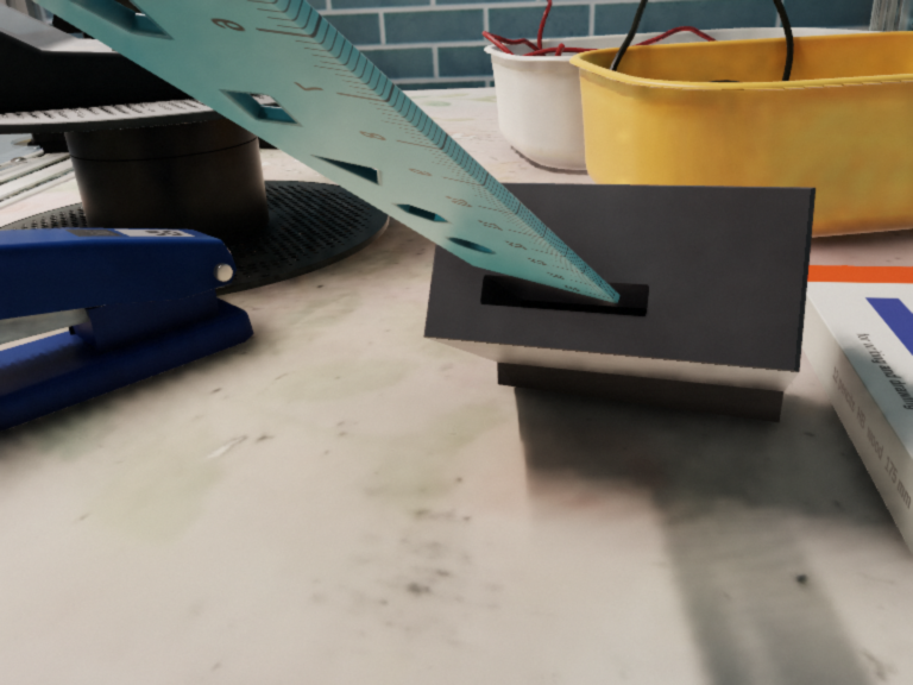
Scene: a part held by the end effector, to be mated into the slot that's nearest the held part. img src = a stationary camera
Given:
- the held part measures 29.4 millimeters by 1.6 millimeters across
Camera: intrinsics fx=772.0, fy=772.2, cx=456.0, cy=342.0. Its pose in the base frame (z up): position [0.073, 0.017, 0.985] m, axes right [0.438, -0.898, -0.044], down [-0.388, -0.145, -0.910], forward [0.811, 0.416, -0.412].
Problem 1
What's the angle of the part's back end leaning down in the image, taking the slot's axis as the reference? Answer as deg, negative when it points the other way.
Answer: -1
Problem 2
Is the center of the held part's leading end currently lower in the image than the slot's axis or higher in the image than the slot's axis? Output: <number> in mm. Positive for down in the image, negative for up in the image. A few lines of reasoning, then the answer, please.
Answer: Leading end at [543, 280], slot at [561, 294]
Gap along the axis ≈ 14.2 mm
Pushed straight in, it lands at [560, 294]
Its miss has a component of 0.9 px up in the image
Scale that way ≈ 4.89 px/mm
Offset = 0.9 / 4.89 = 0.2 mm
Answer: -0.2
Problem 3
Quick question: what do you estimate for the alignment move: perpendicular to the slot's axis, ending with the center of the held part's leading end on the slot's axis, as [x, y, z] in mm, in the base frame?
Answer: [-0.1, -0.3, -0.1]
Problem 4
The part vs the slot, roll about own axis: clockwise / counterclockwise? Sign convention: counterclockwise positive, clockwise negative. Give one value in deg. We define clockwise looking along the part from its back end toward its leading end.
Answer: -11
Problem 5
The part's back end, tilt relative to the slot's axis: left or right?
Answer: left
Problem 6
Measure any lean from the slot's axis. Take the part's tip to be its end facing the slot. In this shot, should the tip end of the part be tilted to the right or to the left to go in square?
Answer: It should be tilted to the left.
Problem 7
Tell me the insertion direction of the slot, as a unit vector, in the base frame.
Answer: [0.86, 0.06, -0.51]
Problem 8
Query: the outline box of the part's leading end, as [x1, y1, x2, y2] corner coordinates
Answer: [472, 257, 621, 304]
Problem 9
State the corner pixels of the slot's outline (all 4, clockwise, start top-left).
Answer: [483, 274], [649, 284], [646, 316], [479, 304]
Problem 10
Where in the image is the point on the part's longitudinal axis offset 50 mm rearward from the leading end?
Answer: [426, 196]
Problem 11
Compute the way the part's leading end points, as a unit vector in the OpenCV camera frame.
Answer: [0.40, 0.14, 0.91]
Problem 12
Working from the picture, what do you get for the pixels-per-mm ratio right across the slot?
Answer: 4.9
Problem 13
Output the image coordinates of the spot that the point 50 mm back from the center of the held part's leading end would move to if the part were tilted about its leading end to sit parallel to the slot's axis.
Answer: [448, 200]
